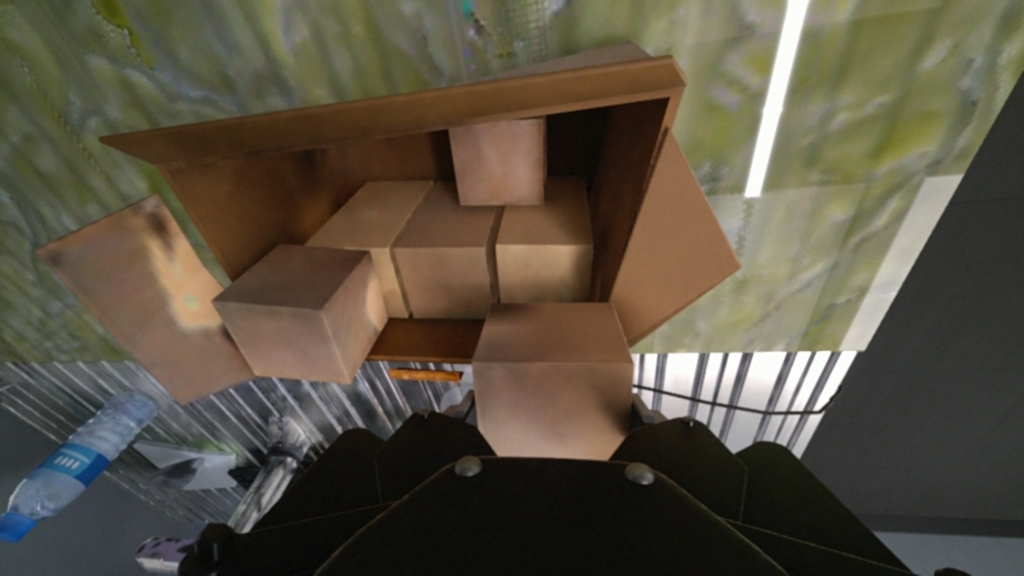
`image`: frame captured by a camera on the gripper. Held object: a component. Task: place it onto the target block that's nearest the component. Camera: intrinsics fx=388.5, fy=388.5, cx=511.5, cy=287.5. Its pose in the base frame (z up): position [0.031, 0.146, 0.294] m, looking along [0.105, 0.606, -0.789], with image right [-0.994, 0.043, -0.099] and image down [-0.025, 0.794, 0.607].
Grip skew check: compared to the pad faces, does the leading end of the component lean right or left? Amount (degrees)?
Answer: 0 degrees
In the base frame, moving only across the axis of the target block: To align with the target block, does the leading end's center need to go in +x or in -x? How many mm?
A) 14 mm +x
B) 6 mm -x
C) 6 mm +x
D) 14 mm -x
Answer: C
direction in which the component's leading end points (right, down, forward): [0.09, -0.38, 0.92]
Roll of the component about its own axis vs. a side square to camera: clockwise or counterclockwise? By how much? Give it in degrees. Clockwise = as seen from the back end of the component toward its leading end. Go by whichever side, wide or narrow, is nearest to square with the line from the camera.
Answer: 0 degrees
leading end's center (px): (551,352)
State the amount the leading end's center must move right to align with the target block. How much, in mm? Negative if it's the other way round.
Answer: -6
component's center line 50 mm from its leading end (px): (551,416)
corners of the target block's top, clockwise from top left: (495,244), (593,245), (585,320), (501,317)
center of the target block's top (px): (543,284)
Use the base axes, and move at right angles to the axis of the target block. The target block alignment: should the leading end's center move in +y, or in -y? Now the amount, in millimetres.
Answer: -y, 9 mm
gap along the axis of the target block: 47 mm
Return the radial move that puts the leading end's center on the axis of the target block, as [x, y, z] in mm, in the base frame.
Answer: [5.9, -9.2, 0.0]
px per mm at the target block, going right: 1.6
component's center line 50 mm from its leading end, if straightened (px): (549,438)
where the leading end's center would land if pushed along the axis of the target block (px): (552,296)
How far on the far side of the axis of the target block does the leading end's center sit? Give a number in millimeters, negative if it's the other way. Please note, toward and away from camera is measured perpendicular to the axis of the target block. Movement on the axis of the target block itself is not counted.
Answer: 9
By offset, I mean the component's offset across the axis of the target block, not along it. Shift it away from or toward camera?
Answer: Toward
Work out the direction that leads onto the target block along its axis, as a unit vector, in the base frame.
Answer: [0.00, 0.00, -1.00]
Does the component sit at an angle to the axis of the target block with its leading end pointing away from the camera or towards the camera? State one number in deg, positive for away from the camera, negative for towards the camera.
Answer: 15
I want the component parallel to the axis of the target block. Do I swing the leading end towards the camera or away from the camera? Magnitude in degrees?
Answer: towards, 15 degrees
